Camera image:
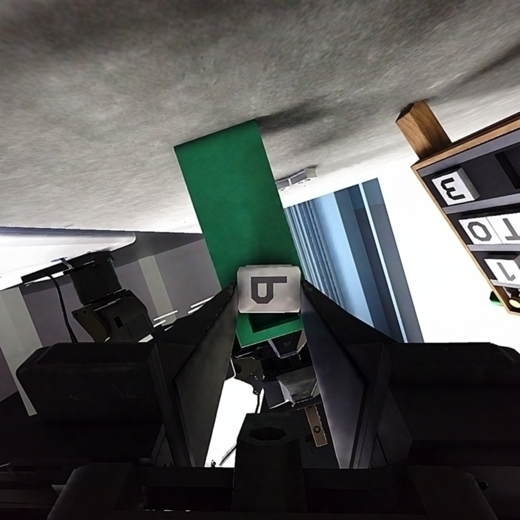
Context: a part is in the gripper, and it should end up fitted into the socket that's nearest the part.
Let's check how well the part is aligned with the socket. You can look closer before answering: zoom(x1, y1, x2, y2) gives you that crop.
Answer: zoom(190, 200, 360, 370)
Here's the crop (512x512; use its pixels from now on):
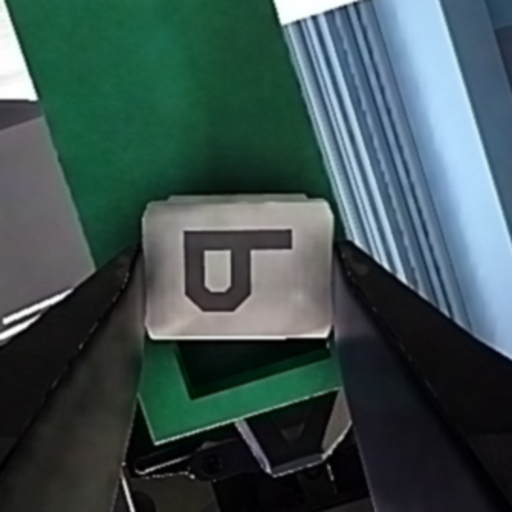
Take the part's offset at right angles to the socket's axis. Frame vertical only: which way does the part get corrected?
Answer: Toward the bottom
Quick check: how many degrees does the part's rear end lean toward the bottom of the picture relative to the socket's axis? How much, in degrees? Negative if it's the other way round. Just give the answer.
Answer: -0.1
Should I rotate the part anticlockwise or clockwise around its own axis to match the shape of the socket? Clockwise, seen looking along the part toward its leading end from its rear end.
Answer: anticlockwise
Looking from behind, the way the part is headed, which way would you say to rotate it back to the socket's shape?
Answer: Counterclockwise.
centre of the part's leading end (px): (238, 258)
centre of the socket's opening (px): (239, 312)
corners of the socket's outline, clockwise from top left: (146, 267), (289, 222), (331, 357), (190, 400)
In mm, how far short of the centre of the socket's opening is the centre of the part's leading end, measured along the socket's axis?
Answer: Can't tell exactly from nearly end-on: probably 0 to 9 mm. A look from the side would help.
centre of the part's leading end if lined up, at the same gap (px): (239, 318)
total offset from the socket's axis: 10.4 mm
